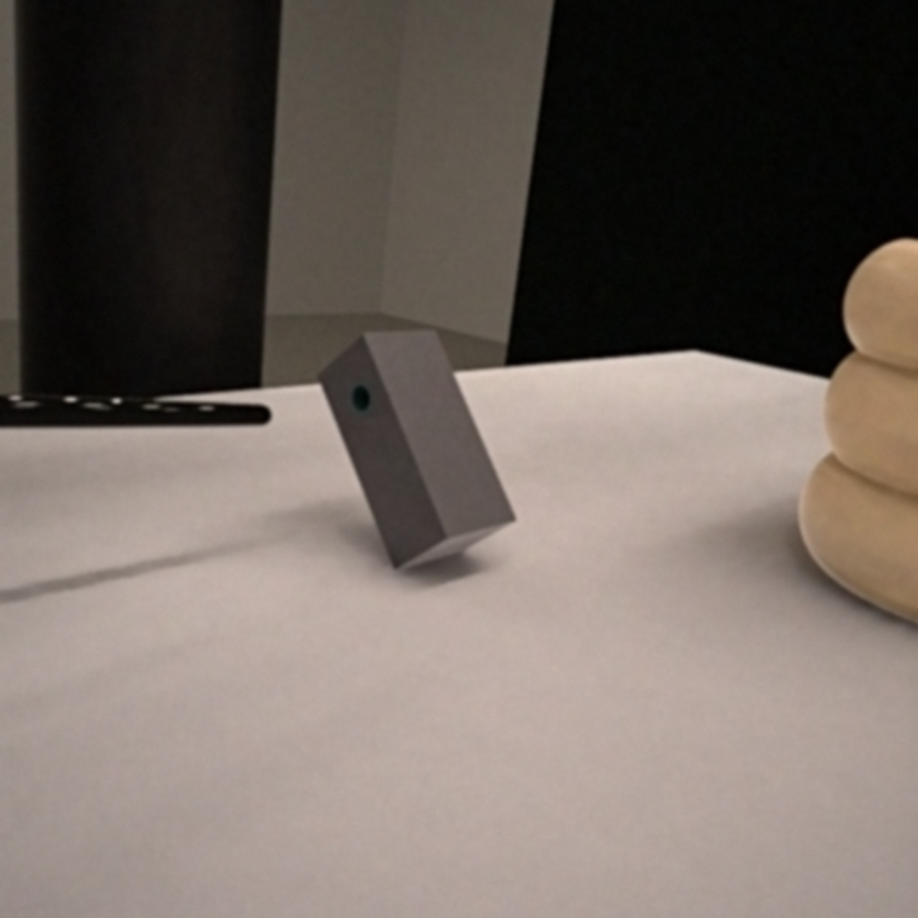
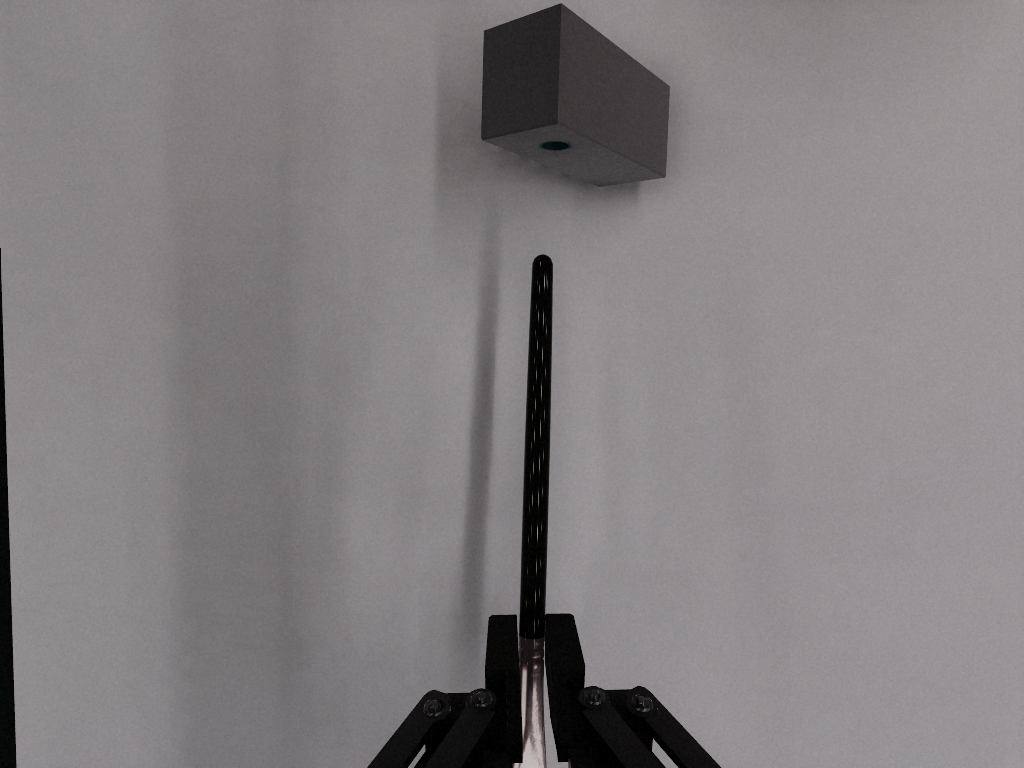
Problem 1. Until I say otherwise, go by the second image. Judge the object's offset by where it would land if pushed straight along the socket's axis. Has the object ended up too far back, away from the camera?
Yes
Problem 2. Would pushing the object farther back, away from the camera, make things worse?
Yes
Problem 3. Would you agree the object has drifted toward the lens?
No
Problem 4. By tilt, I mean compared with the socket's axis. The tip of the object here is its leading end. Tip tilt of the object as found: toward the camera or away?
As found, the tip is tilted 6° away from the camera.
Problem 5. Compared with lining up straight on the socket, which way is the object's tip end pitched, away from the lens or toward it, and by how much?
Away from the lens, 6°
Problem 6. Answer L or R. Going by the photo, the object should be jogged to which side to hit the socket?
R
